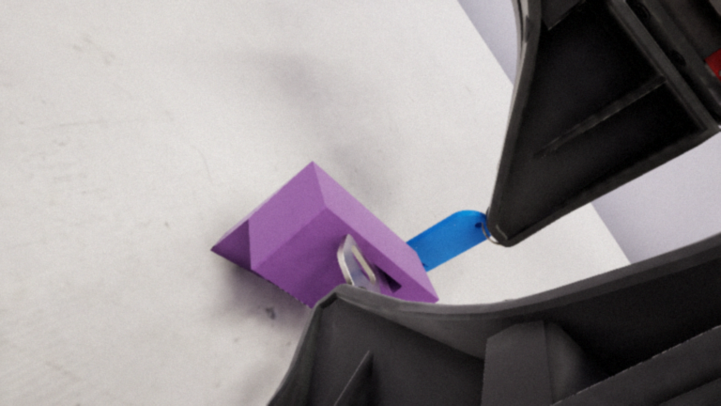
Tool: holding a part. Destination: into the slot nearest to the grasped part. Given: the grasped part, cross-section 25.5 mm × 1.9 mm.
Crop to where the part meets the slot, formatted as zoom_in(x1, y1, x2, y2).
zoom_in(260, 160, 430, 330)
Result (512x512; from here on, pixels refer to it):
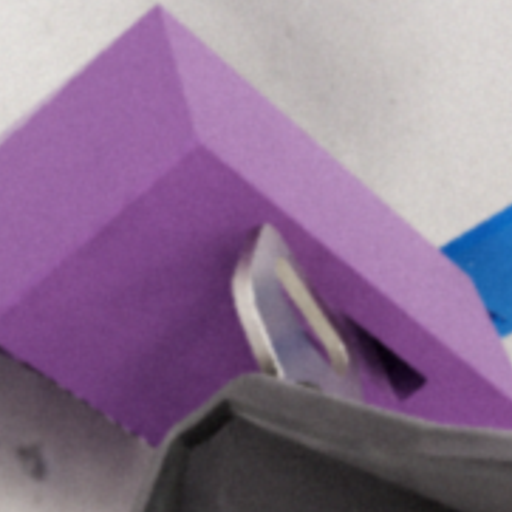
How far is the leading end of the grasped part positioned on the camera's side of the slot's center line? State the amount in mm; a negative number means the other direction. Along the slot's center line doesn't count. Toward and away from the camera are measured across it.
9.0
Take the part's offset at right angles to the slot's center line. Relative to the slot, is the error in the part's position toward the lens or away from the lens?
Toward the lens
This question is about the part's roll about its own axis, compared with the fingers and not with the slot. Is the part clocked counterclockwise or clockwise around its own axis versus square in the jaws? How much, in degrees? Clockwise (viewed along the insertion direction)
Clockwise, 15°
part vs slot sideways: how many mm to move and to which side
1.6 mm, right
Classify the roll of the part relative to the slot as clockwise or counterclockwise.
Clockwise
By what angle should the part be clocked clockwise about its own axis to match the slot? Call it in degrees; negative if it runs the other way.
-12
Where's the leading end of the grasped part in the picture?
(305,286)
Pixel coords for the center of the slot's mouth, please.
(338,332)
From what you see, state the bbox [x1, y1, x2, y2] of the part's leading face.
[250, 214, 357, 353]
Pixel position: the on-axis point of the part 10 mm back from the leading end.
(303,349)
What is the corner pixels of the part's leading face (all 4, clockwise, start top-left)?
(250,221), (267,214), (357,347), (342,353)
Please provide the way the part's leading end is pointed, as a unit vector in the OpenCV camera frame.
[0.02, -0.56, 0.83]
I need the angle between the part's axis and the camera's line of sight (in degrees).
40°
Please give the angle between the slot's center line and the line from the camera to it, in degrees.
43°
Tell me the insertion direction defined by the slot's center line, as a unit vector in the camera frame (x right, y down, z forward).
[-0.21, -0.53, 0.82]
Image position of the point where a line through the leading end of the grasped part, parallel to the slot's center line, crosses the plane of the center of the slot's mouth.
(303,278)
